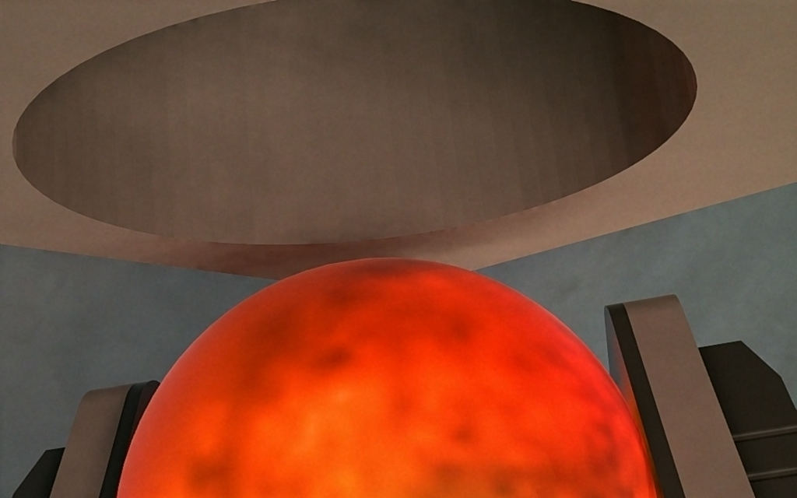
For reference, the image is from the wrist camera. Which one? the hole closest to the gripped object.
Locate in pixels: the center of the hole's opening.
x=362, y=157

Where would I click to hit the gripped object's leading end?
x=348, y=261

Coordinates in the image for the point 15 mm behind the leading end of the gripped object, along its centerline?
x=373, y=423

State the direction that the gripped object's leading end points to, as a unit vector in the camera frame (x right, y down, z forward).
[-0.15, -0.99, 0.02]

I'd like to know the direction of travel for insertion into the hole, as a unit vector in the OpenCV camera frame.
[-0.11, -0.96, 0.24]

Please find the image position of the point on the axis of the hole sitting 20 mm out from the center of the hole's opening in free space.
x=388, y=412

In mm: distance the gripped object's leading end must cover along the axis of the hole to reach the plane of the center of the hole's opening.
5 mm

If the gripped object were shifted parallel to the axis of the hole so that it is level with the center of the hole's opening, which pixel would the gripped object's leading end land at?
x=343, y=210

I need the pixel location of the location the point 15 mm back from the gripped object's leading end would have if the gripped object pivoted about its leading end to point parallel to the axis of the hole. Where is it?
x=364, y=426

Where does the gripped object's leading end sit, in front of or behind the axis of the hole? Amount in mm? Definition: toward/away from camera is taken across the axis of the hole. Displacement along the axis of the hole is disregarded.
14 mm behind

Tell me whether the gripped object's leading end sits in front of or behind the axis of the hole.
Behind

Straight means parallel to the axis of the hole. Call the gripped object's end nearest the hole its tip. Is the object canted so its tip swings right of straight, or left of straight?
Left

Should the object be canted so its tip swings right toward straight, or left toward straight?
Right

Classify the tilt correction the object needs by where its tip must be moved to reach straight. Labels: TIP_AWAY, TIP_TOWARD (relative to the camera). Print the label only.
TIP_AWAY

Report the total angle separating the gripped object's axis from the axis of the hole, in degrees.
13
